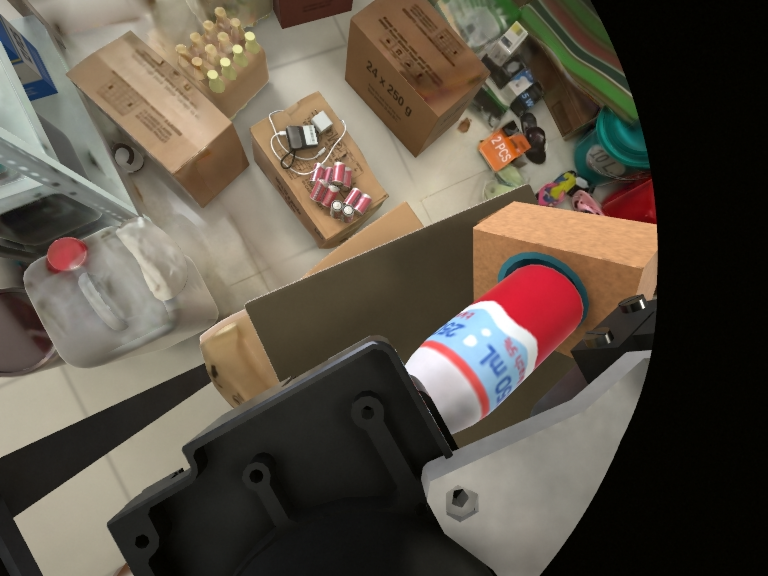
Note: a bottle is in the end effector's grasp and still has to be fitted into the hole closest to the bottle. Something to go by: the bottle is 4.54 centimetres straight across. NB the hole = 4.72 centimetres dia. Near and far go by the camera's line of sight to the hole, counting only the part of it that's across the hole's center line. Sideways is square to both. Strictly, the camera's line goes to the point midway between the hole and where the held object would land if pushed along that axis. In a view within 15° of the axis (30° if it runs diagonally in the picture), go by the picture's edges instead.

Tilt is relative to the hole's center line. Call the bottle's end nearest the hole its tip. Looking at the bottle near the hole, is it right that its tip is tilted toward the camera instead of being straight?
Yes
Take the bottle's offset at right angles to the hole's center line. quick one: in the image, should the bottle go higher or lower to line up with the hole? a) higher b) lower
a
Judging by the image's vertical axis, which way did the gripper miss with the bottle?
Down
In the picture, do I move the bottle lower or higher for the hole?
Move it higher in the picture.
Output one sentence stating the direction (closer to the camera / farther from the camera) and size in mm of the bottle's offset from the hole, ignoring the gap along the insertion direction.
The bottle is 4.7 mm closer to the camera.
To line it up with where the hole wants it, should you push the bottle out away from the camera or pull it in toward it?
Push out
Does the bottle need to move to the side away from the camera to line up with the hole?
Yes
